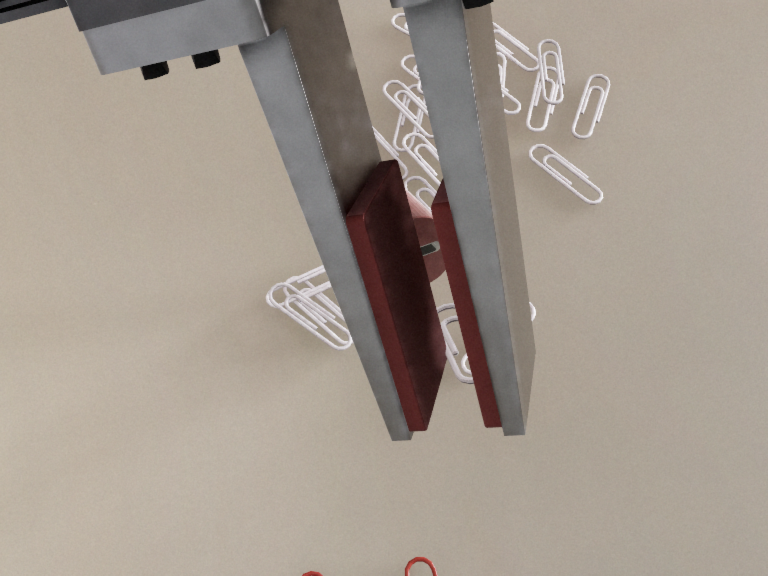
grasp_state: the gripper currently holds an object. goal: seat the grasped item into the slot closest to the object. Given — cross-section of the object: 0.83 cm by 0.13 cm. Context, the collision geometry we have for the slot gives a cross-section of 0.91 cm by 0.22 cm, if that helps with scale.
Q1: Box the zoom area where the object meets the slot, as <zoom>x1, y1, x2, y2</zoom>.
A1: <zoom>360, 230, 500, 370</zoom>
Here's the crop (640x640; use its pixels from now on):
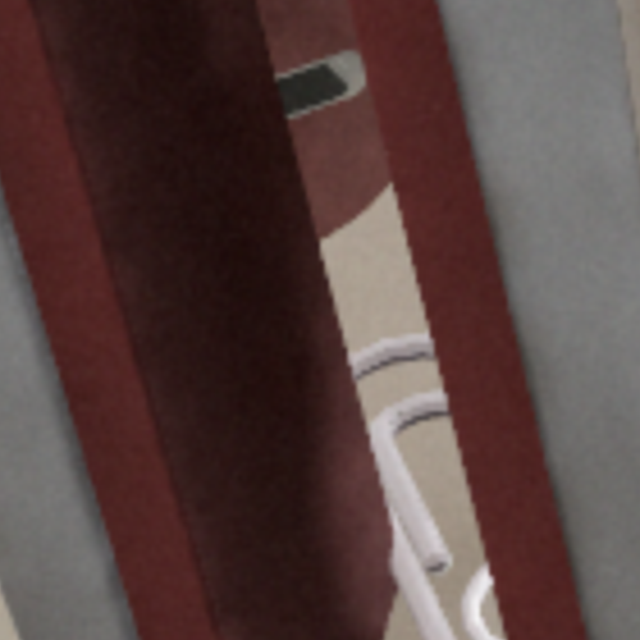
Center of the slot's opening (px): (268, 102)
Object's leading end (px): (383, 346)
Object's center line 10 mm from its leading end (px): (435, 447)
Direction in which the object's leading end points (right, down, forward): [-0.16, -0.43, 0.89]
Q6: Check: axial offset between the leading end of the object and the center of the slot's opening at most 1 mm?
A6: No
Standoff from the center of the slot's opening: 22.5 mm
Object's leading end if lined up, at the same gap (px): (427, 277)
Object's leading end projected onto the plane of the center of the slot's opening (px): (230, 165)
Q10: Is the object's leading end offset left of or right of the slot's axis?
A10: Left
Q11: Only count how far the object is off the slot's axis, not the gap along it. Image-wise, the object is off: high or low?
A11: Low
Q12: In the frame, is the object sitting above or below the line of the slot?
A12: Below
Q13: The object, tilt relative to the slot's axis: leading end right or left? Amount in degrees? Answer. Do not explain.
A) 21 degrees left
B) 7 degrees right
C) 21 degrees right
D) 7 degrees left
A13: B
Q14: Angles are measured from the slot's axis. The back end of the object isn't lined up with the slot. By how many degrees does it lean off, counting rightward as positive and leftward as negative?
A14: -7°
